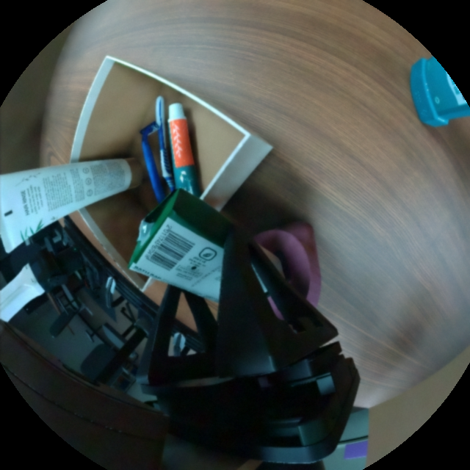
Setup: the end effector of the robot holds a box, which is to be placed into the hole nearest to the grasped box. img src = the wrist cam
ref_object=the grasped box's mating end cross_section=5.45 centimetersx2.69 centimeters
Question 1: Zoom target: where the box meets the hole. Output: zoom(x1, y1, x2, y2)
zoom(90, 130, 350, 390)
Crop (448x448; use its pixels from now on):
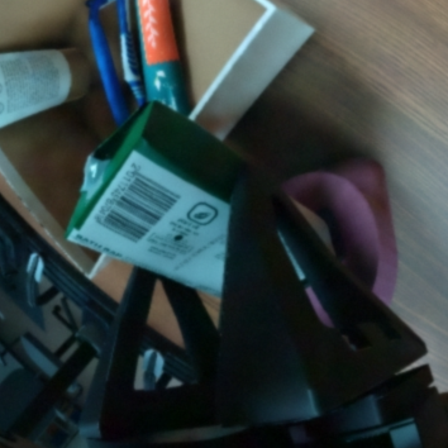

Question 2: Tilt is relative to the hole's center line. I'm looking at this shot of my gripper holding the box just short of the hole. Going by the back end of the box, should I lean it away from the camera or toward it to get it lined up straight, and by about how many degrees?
Away from the camera, 2°

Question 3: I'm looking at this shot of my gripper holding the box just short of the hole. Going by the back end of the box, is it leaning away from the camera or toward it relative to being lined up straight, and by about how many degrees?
Toward the camera, 2°

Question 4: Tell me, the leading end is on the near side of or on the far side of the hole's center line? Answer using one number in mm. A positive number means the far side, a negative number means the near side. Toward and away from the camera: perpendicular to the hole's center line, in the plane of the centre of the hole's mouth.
-4

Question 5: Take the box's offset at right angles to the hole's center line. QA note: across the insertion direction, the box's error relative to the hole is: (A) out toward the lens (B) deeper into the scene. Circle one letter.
A

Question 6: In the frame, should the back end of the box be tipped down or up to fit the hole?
down
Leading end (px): (282, 266)
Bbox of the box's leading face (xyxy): [240, 221, 336, 306]
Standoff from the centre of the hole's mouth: 5 mm
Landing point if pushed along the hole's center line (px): (289, 268)
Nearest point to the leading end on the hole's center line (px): (277, 263)
